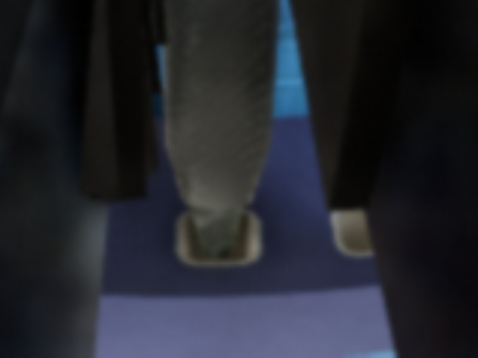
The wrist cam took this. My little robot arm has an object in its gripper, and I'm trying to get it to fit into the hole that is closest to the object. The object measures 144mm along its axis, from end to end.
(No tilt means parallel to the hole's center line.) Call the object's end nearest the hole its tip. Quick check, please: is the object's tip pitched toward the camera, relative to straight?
Yes
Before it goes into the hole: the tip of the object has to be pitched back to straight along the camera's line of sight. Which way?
Away from the lens
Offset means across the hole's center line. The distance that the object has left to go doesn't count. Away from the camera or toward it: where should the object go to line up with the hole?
Away from it
